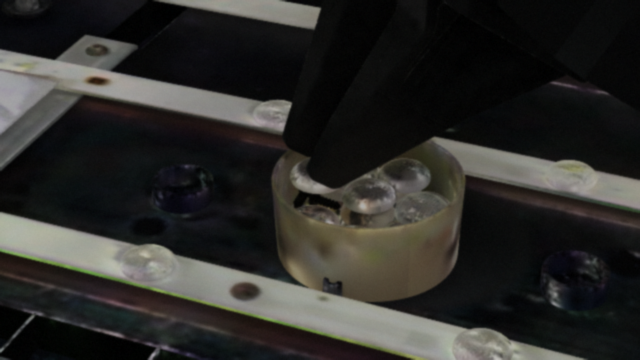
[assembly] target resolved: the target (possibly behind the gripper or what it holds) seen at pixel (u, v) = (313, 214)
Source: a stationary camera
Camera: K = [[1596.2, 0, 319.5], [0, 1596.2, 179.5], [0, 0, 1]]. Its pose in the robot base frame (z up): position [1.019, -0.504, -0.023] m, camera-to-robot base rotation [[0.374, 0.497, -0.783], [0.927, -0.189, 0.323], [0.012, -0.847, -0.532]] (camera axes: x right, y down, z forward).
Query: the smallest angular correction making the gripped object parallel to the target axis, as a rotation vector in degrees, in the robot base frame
[-1, -1, 0]
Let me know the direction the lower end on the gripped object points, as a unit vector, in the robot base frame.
[-0.01, 0.01, -1.00]
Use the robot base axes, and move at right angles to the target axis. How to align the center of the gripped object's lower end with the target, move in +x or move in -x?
+x
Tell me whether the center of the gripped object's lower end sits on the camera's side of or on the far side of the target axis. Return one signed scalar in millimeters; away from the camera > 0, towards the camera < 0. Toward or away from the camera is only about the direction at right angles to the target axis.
1.8
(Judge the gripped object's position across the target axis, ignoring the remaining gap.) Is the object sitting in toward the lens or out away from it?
out
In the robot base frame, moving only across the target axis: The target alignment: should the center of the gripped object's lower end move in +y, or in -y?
-y
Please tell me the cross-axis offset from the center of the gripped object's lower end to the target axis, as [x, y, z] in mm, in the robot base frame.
[1.2, -1.8, 0.0]
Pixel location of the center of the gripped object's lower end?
(318, 179)
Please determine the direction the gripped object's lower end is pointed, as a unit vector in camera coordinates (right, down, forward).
[0.00, 0.84, 0.54]
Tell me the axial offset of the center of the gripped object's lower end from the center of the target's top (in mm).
10.6 mm
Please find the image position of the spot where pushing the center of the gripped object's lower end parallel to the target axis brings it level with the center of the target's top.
(317, 210)
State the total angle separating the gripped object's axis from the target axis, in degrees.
1°
